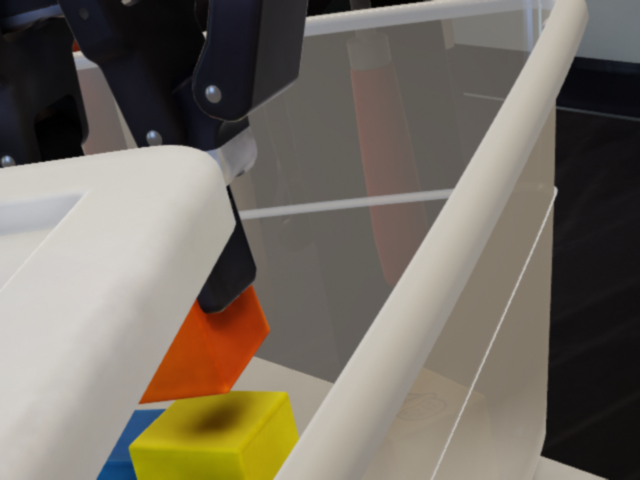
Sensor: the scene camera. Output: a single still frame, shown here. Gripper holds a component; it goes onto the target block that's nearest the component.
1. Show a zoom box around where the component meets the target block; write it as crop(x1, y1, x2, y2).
crop(90, 220, 350, 480)
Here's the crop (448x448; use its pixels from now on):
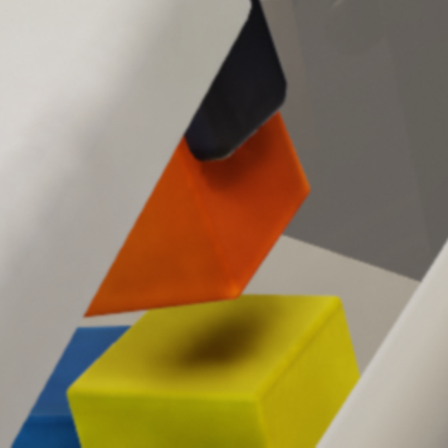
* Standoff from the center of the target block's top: 13 mm
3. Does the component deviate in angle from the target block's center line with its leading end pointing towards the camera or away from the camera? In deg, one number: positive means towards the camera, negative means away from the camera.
-1
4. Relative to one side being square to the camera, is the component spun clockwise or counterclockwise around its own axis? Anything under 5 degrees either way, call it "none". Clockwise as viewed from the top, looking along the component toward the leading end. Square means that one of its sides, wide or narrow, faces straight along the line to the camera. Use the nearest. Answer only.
Clockwise
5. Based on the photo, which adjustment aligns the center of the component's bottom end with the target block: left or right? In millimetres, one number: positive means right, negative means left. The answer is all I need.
0
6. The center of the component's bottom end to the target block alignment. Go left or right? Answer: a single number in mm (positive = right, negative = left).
0
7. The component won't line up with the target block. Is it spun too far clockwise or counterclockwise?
It's spun 4° too far counterclockwise.
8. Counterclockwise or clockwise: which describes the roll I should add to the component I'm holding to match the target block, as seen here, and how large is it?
Clockwise, 4°.
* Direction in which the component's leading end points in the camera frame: [0.31, 0.88, 0.36]
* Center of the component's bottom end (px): (188, 255)
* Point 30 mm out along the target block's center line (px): (160, 146)
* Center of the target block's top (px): (206, 338)
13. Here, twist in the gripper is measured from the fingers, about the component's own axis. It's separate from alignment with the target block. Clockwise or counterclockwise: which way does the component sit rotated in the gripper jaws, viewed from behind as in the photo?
Counterclockwise
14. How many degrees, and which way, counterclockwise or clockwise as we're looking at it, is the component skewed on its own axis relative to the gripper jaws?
5 degrees counterclockwise
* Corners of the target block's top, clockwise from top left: (62, 386), (161, 289), (345, 292), (254, 393)
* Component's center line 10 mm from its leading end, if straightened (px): (173, 191)
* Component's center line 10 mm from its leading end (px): (164, 194)
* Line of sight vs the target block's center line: 65 degrees
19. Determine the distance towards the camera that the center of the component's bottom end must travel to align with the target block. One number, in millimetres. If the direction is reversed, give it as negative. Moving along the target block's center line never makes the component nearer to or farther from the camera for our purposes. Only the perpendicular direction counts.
0
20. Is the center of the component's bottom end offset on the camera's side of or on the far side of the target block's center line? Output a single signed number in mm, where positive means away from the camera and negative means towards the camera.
0
